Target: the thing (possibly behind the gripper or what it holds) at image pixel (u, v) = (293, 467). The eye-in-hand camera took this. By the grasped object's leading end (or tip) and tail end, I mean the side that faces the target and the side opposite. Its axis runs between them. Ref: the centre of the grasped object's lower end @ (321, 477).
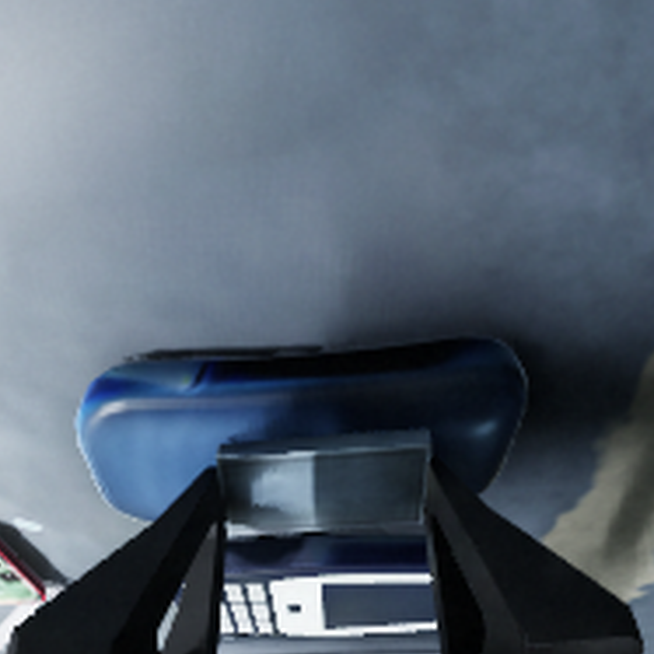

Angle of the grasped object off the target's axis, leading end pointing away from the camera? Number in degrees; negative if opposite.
6

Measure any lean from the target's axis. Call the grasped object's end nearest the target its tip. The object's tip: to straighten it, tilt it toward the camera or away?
Toward, by 6°.

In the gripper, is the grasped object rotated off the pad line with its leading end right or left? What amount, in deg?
Unclear from this view: probably between 8 degrees left and 30 degrees right. A closer look or another angle would help.

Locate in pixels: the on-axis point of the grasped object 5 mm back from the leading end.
(321, 492)

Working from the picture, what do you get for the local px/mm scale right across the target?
3.9

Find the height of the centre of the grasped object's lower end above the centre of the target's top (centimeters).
0.3 cm

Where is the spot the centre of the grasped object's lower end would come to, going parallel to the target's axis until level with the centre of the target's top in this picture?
(321, 468)

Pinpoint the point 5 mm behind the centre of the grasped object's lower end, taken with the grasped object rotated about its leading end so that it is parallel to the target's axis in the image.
(321, 493)
